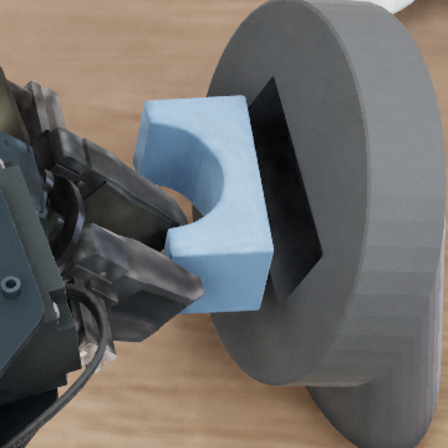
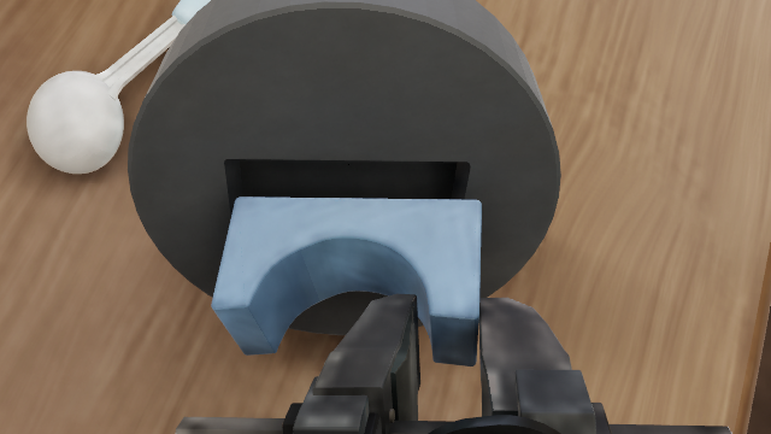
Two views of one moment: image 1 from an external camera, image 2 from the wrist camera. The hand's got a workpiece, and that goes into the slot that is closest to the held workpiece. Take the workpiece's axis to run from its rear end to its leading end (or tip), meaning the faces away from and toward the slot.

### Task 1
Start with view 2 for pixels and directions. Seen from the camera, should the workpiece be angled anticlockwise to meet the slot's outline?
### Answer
No
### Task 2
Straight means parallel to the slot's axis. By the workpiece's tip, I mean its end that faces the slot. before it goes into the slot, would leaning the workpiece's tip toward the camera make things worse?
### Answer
yes
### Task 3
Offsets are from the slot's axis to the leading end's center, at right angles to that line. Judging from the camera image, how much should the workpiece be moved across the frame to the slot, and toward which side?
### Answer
4.3 mm toward the left
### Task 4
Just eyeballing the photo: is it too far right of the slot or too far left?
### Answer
It's too far right.
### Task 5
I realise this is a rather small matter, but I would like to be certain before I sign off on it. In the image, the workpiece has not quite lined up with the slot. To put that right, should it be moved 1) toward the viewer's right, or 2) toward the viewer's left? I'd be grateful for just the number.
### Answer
2
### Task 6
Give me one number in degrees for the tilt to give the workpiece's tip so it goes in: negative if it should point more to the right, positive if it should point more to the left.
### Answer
+6°
